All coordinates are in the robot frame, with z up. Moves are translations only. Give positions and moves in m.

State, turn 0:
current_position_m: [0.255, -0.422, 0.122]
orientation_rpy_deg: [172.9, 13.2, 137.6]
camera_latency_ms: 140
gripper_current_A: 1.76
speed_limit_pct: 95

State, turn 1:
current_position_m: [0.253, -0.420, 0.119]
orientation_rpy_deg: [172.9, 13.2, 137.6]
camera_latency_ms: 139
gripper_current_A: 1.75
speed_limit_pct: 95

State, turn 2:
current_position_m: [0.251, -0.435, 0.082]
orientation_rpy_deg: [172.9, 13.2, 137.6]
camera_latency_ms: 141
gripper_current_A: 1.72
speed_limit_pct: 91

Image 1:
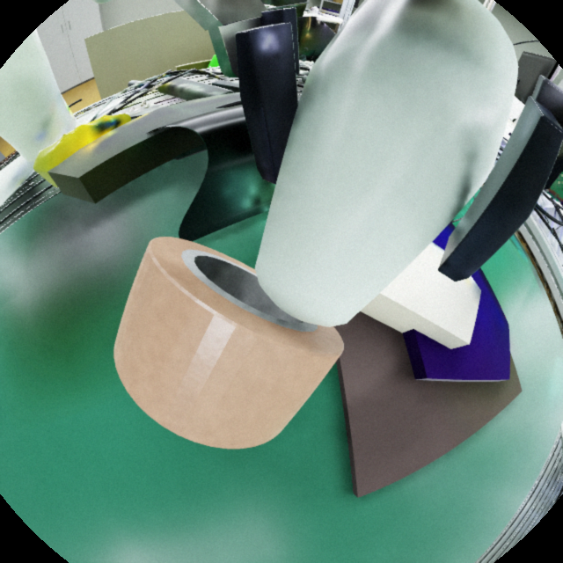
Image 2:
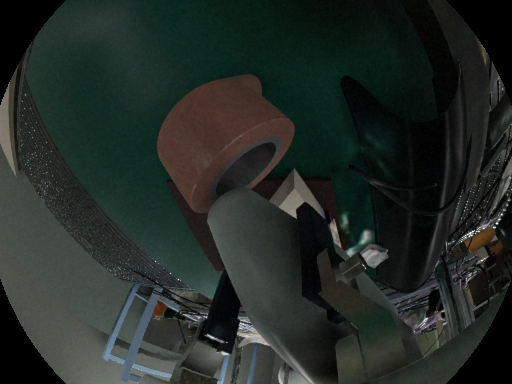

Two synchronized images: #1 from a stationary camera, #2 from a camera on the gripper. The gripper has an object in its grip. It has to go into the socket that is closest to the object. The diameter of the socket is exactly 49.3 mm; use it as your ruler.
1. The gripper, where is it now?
[0.251, -0.435, 0.082]

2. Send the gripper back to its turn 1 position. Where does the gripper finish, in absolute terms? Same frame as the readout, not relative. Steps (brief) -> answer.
Now at [0.251, -0.435, 0.082]
Move by [0.002, 0.015, 0.037]
x: 0.251 + 0.002 = 0.253
y: -0.435 + 0.015 = -0.420
z: 0.082 + 0.037 = 0.119
=> [0.253, -0.420, 0.119]
